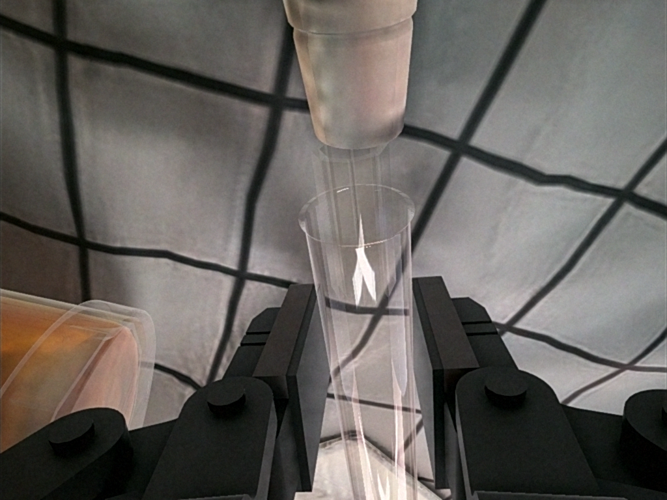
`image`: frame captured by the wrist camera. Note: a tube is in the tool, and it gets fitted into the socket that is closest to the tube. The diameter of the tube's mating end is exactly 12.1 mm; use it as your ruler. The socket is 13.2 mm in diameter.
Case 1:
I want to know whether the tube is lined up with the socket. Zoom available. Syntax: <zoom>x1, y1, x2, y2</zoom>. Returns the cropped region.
<zoom>170, 70, 480, 380</zoom>
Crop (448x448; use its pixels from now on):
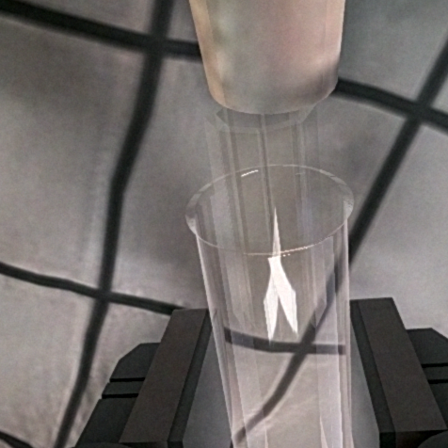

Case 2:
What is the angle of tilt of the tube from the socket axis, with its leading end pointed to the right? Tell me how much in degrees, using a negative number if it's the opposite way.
-1

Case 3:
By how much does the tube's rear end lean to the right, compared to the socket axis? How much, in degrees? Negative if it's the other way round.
1

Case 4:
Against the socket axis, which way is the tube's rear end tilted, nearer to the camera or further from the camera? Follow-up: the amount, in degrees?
Nearer, 5°

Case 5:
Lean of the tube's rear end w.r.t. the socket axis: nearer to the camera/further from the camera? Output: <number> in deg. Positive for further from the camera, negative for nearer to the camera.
-5

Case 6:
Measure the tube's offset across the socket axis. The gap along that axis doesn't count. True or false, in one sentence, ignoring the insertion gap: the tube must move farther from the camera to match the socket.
True, it must move farther from the camera.

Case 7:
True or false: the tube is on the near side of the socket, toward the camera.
True

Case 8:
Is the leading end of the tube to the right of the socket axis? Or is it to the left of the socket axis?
Left

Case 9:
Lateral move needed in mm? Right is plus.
1.8 mm

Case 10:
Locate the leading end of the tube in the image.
(259, 109)

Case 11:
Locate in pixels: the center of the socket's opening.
(272, 85)

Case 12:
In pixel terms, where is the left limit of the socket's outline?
(215, 90)

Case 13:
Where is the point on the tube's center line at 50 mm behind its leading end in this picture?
(290, 411)

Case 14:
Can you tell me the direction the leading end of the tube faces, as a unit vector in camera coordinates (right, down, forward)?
[-0.11, -0.81, -0.57]

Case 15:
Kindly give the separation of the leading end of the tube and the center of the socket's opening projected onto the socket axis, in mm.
1.4 mm

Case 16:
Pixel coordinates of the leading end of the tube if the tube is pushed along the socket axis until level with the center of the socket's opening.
(258, 98)
